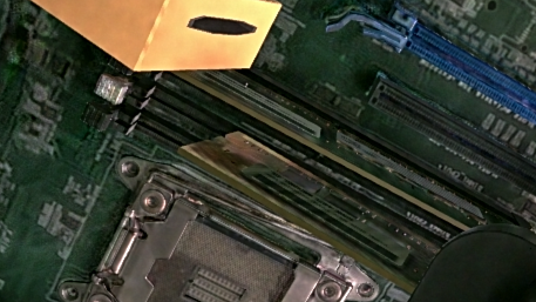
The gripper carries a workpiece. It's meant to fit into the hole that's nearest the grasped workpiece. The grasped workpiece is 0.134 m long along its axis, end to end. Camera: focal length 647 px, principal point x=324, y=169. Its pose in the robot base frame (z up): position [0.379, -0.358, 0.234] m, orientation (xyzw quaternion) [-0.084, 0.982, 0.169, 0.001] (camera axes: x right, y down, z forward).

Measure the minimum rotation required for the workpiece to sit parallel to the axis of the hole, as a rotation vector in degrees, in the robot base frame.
[-1, 2, -3]
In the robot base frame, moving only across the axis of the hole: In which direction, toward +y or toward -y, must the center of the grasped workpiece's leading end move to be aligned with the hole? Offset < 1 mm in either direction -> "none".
-y
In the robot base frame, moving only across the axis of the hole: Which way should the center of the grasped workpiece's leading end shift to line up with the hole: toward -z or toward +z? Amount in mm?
8 mm -z
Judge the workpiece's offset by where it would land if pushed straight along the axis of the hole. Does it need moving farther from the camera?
Yes.
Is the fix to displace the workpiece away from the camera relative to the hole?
Yes
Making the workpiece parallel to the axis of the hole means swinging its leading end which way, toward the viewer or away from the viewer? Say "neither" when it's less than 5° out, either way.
neither
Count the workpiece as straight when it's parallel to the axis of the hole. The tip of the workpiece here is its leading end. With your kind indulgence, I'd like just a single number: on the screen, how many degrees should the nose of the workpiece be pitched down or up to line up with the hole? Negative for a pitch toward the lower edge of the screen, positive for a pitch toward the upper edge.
+4°
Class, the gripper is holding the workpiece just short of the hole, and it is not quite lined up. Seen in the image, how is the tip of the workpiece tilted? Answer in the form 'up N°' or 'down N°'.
down 4°
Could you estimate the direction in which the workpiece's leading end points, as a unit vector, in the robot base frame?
[0.92, -0.25, -0.31]
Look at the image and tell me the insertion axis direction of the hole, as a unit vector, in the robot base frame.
[0.89, -0.31, -0.34]
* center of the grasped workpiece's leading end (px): x=210, y=140
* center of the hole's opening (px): x=225, y=26
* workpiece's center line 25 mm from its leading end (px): x=297, y=192
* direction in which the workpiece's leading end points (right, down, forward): [-0.85, -0.49, 0.18]
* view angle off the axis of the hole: 65°
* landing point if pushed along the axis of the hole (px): x=167, y=110
